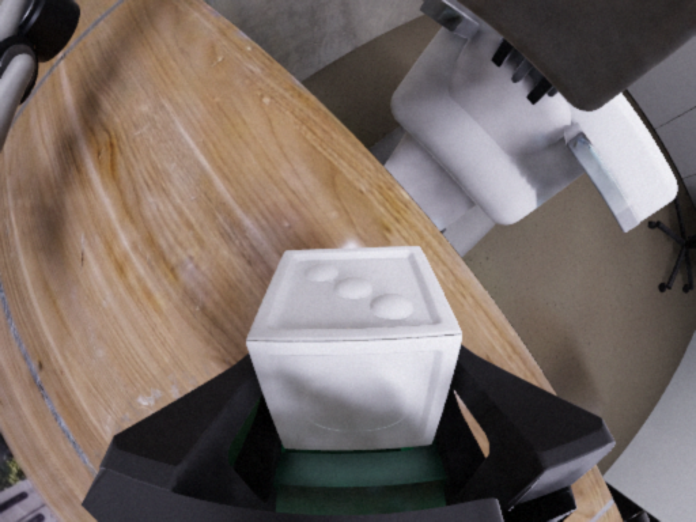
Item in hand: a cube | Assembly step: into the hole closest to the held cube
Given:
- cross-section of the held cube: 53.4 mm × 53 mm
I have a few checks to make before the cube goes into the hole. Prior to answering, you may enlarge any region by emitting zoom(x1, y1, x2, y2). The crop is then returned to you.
zoom(190, 210, 500, 520)
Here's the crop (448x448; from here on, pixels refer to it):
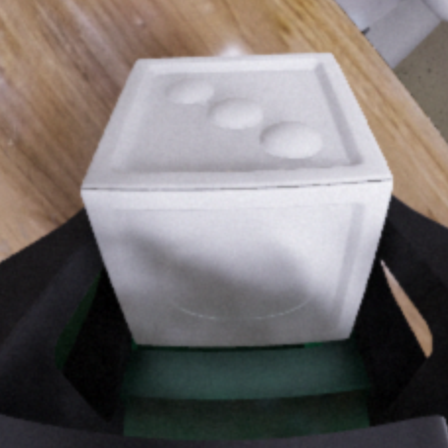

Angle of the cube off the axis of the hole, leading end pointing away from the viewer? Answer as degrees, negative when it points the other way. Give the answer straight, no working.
7.9

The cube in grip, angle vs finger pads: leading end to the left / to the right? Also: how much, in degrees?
0.2 degrees left

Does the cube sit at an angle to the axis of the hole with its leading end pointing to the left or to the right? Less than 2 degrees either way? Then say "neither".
neither
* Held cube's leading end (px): (240, 266)
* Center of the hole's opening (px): (214, 275)
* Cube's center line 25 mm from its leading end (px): (238, 204)
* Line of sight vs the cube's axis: 38.4 degrees
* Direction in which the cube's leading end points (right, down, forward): [0.04, 0.90, 0.44]
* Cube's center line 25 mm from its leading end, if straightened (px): (238, 195)
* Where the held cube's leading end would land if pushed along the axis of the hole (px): (241, 276)
